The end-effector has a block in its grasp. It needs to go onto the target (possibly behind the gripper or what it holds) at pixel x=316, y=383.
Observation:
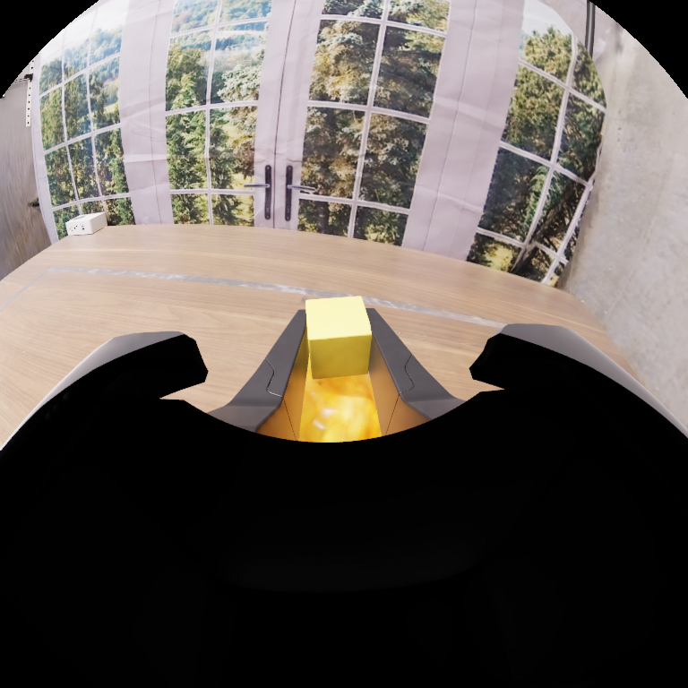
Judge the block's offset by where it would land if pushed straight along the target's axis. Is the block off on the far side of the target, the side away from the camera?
Yes
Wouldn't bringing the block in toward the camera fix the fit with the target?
Yes
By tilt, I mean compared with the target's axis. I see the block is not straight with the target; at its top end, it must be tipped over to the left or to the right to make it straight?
It must be tipped to the right.
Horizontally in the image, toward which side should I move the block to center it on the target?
The left.
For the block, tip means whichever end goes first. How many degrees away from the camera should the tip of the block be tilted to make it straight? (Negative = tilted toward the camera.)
-5.8°
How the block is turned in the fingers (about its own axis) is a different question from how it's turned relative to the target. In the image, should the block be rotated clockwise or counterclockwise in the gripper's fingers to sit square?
clockwise
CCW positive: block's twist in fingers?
+5.1°
